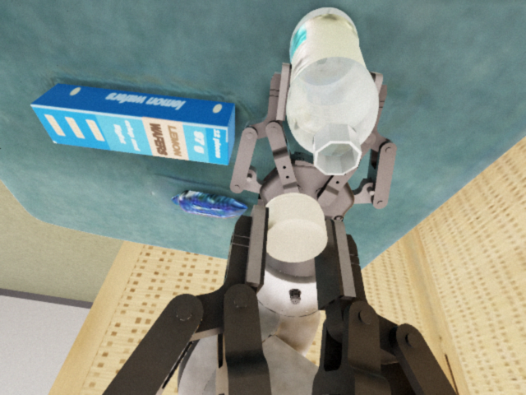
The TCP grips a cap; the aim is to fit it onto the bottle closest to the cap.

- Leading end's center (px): (291, 215)
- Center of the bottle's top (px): (337, 159)
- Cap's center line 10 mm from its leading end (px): (293, 229)
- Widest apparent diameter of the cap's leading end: 59 px
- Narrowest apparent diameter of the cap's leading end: 42 px
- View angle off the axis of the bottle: 42°
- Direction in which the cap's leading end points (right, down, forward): [0.01, -0.64, 0.77]
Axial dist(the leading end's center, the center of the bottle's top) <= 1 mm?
No
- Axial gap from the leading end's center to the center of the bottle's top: 29.2 mm
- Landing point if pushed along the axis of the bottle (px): (293, 175)
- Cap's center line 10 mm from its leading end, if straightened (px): (291, 231)
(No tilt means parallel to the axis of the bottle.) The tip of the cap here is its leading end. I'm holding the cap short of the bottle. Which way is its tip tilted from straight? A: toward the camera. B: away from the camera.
B
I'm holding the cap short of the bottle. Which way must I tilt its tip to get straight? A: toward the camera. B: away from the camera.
A
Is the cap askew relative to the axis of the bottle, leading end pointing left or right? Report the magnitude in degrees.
6° left
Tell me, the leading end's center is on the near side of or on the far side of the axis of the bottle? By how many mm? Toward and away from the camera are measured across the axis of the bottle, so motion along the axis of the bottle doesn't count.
9.8 mm to the far side
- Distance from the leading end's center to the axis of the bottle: 26.4 mm
